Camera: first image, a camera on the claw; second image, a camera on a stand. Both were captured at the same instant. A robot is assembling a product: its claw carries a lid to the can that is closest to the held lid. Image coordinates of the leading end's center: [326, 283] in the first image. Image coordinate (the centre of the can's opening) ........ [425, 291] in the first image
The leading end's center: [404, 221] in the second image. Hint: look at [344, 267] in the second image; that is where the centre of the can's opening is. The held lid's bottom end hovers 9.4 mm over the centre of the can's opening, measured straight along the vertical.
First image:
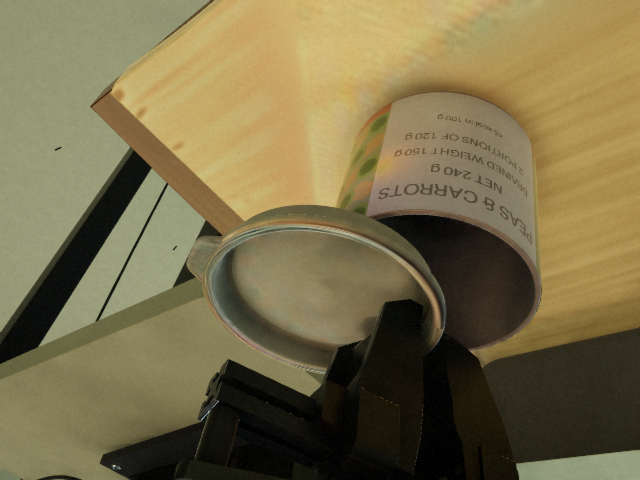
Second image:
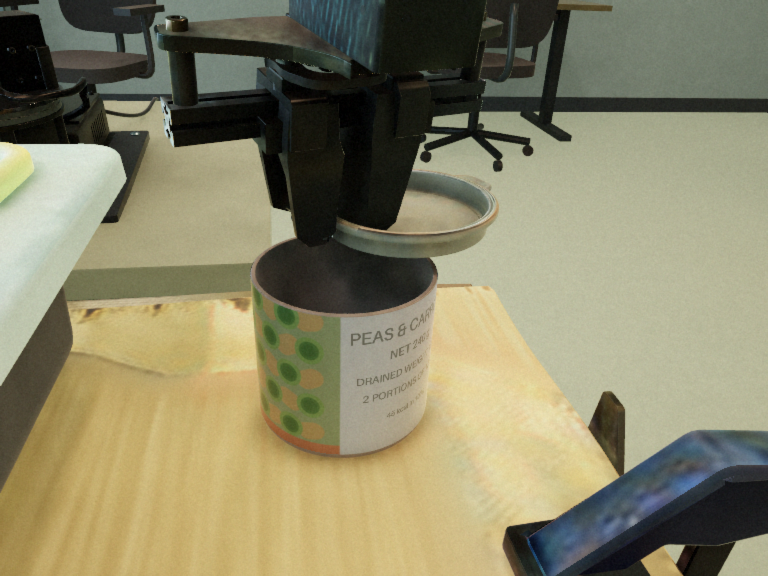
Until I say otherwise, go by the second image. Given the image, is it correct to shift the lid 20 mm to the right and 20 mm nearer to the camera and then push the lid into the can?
Not yet. That move goes the wrong way. Shift the lid 20 mm to the left and 20 mm nearer to the camera. Then guide it straight in.
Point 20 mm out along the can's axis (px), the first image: [418, 349]
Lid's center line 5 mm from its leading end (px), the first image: [323, 297]
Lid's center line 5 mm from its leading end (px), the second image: [405, 208]
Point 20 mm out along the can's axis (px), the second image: [345, 212]
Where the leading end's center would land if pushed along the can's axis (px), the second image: [403, 245]
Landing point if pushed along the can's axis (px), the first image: [333, 257]
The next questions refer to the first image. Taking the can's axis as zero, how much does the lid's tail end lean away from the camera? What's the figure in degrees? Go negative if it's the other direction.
0
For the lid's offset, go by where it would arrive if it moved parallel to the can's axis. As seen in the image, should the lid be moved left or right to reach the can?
Right
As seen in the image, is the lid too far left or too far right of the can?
Too far left
